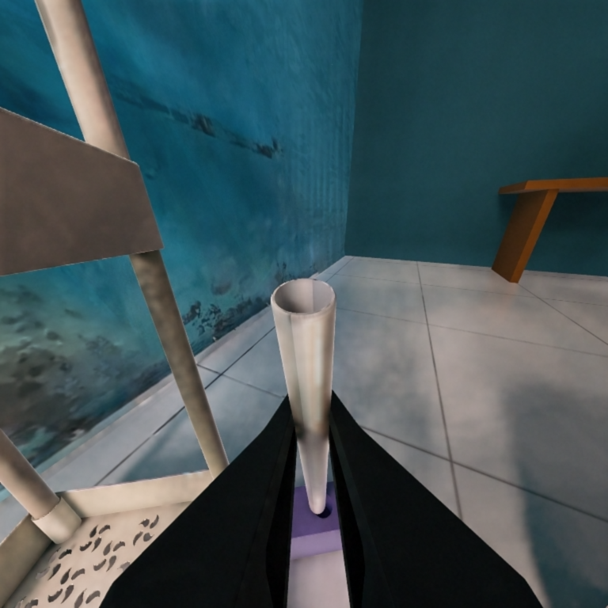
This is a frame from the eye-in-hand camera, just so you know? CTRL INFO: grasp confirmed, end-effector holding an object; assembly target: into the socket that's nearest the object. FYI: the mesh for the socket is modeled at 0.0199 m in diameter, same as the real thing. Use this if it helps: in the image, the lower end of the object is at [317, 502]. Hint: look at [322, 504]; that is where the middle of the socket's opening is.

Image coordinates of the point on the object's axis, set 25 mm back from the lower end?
[316, 496]

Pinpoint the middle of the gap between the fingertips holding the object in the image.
[311, 400]

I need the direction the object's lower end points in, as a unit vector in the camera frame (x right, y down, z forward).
[0.05, 0.79, 0.61]

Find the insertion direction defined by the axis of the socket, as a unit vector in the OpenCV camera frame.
[0.00, 0.91, 0.41]

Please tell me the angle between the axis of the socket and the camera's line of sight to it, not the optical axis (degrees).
22.1

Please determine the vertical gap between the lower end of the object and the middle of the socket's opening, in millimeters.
5.4

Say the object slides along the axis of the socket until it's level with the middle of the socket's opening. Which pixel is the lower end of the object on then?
[317, 505]

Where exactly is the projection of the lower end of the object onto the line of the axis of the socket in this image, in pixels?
[322, 501]

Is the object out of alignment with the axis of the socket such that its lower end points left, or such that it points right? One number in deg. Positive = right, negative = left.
0.9

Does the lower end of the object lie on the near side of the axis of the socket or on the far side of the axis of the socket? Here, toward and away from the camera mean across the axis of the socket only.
near side

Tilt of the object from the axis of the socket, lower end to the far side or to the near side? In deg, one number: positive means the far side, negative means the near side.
14.0

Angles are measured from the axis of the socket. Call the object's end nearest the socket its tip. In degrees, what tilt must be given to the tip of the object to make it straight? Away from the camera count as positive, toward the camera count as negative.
-14.0°
